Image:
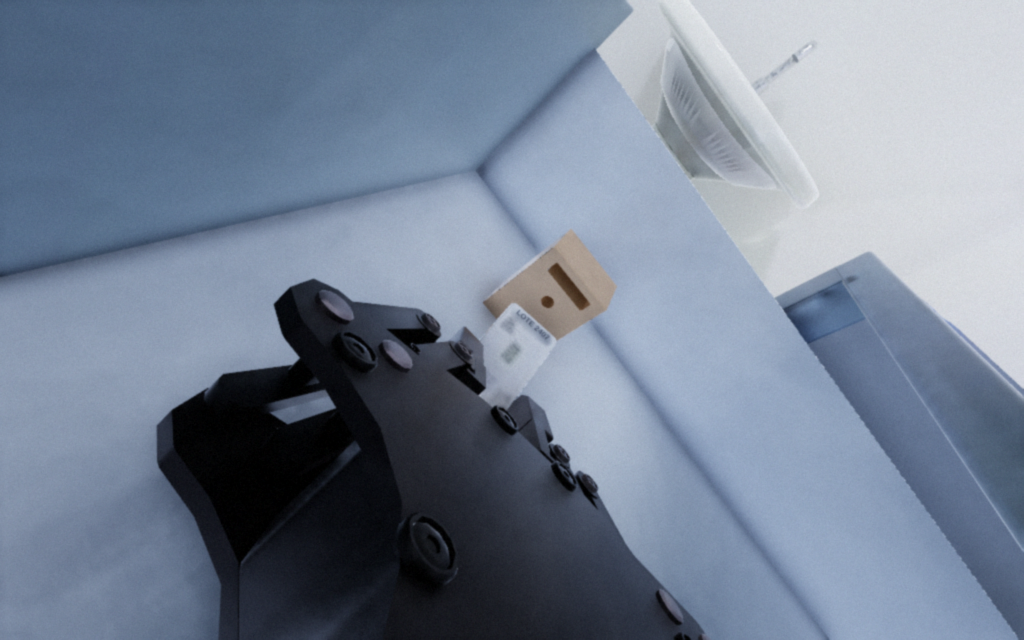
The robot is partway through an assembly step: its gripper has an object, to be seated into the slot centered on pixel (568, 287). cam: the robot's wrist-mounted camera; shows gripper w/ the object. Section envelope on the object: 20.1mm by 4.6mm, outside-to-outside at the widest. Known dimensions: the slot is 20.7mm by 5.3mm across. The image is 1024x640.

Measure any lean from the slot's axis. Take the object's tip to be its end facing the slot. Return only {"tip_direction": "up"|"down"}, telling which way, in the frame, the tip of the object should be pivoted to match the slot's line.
{"tip_direction": "down"}
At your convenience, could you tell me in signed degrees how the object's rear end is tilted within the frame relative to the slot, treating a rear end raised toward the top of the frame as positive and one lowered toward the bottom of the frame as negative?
-18°
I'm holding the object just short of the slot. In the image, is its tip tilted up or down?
Up
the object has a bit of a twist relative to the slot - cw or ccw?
ccw
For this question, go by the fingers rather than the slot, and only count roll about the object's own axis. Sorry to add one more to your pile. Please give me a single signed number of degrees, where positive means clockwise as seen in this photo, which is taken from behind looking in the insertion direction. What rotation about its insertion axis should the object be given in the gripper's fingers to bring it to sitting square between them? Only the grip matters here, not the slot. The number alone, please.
11
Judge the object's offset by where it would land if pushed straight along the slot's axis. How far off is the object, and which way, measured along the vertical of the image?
2.4 mm toward the bottom
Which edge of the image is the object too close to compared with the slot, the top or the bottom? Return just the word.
bottom
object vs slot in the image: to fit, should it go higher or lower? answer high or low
high
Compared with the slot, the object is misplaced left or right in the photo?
Left
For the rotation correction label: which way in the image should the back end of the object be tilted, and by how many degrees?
Right, 13°
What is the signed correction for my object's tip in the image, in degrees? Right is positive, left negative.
-13°
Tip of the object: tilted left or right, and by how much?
Right by 13°
